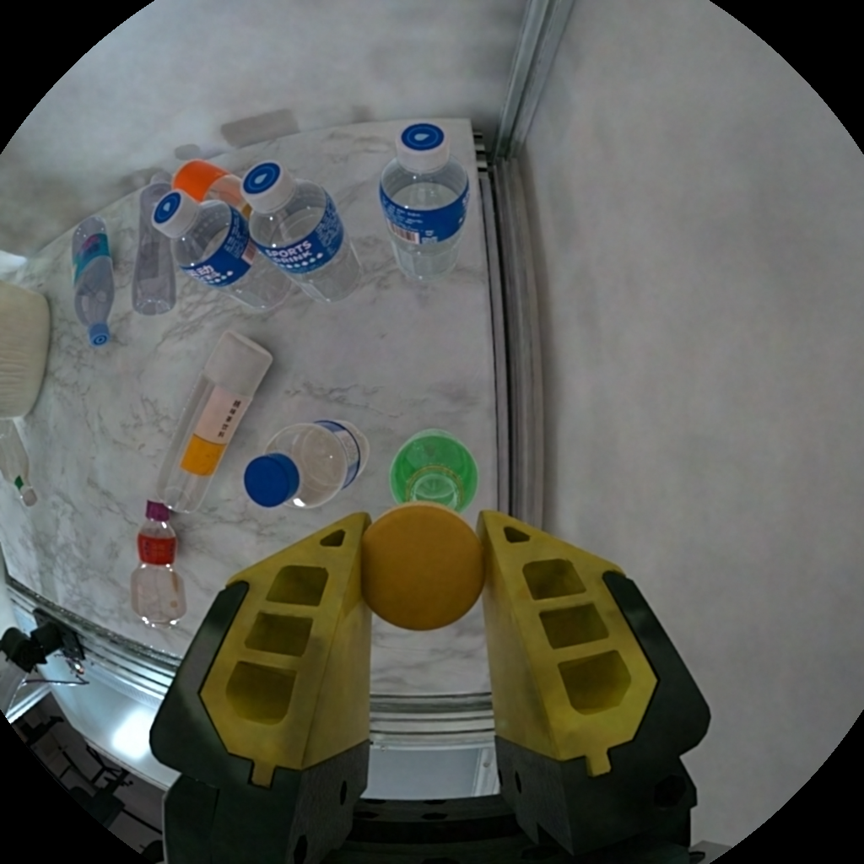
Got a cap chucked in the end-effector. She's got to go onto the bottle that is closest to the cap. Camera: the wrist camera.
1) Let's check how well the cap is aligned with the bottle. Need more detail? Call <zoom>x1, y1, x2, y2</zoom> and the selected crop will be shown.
<zoom>310, 400, 560, 650</zoom>
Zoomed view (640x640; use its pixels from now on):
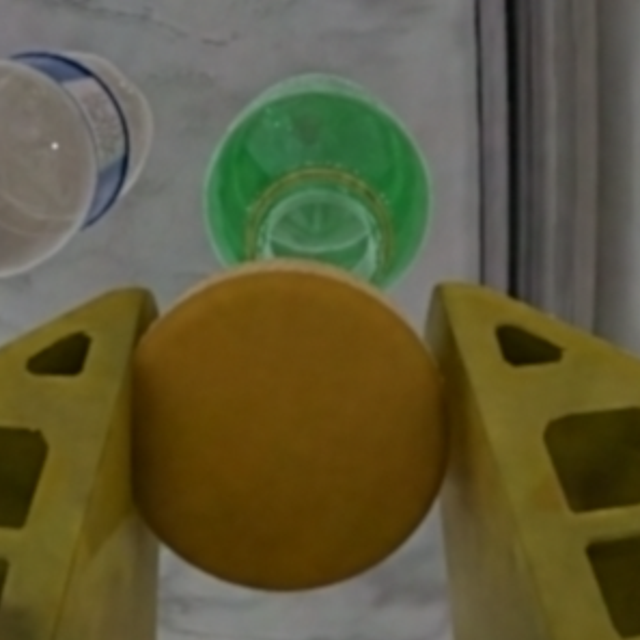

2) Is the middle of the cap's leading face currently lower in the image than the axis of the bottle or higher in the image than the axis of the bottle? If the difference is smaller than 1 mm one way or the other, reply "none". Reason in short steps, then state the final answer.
Leading end at x=284, y=409, bottle at x=319, y=256
Gap along the axis ≈ 89.4 mm
Pushed straight on, it lands at x=297, y=221
Its miss has a component of 34.9 px up in the image
Scale that way ≈ 5.0 px/mm
Offset = 34.9 / 5.0 = 7.0 mm
Answer: Higher

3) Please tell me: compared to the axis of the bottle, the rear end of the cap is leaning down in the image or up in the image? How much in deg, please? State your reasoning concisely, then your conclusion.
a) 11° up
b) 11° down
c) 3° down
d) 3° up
Leading end at x=284, y=409
10 mm back along its center line: x=282, y=434
If it were straight, that would be at x=281, y=454
The difference has a component of 19.4 px up in the image
At about 10.06 px/mm, that's 19.4 / 10.06 = 1.9 mm
Its rear end leans asin(1.9 / 10) = 11° that way, so its leading end points down in the image
Answer: a
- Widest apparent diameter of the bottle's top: 128 px
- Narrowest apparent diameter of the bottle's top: 122 px
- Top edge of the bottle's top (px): x=319, y=193
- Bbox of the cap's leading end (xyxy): [132, 258, 436, 549]
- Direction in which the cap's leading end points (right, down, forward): [-0.01, 0.14, 0.99]
